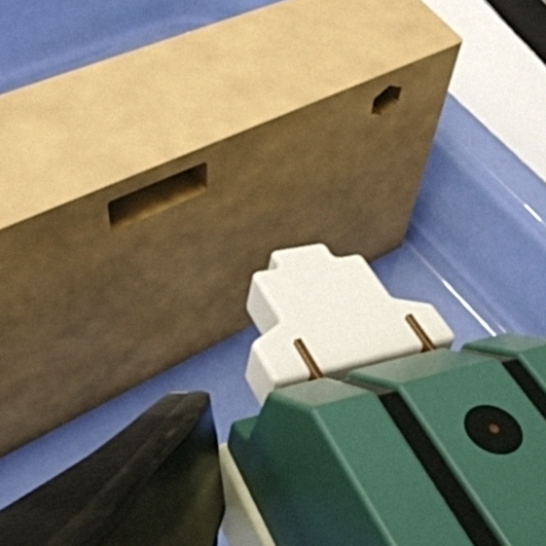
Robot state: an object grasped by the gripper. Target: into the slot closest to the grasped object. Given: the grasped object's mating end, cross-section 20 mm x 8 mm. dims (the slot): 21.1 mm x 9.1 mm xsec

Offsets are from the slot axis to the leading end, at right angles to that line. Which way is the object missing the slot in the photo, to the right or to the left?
It's missing it to the right.

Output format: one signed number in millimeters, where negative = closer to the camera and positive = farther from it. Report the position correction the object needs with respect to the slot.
12.0

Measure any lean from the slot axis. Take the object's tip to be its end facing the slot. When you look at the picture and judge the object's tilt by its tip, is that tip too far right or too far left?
The tip is too far right.

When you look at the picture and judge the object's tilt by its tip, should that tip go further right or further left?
The tip should go further left.

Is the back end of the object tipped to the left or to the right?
left

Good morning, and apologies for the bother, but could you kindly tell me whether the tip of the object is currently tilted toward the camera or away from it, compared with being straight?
Away

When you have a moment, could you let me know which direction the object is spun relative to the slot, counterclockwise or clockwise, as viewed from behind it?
Clockwise
